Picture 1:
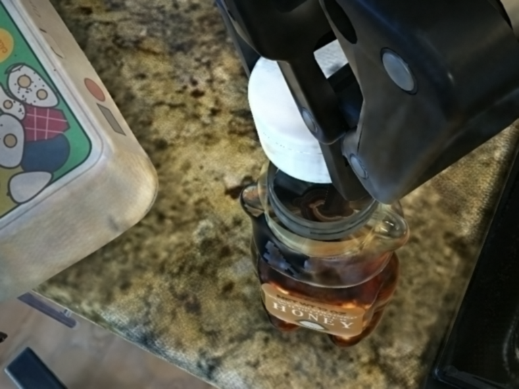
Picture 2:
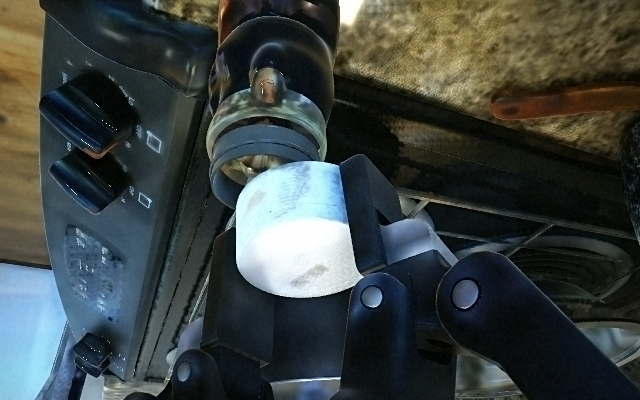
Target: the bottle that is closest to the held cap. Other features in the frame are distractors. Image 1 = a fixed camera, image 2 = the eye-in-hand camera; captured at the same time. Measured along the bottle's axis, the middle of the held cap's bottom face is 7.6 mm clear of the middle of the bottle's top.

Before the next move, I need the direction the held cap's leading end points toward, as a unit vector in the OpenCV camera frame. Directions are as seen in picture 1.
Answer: [0.20, 0.46, 0.86]

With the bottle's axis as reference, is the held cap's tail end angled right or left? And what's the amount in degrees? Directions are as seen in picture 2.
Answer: 3.3° right

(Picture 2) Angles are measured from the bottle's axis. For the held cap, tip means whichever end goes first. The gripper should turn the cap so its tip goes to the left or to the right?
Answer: So the tip goes to the right.

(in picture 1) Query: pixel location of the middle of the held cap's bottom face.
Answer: [328, 121]

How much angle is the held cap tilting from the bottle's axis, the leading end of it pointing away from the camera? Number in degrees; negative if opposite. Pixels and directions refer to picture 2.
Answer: 6.9

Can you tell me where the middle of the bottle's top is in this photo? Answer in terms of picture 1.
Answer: [324, 172]

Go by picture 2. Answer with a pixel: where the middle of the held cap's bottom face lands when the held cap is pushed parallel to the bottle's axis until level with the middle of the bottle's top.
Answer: [305, 189]

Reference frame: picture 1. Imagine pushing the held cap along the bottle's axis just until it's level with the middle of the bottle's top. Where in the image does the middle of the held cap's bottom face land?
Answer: [328, 134]

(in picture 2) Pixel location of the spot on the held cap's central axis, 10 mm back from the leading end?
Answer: [307, 236]

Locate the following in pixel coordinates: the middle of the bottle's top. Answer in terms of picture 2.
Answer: [264, 188]

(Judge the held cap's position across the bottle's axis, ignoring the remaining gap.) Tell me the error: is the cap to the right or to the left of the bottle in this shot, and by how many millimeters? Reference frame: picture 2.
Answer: To the right, 13 millimeters

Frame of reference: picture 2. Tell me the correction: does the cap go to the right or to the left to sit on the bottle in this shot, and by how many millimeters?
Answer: To the left, 13 millimeters

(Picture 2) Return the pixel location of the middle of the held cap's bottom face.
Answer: [305, 209]

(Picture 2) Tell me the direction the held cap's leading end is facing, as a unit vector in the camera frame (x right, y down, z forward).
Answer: [-0.08, -0.75, 0.66]
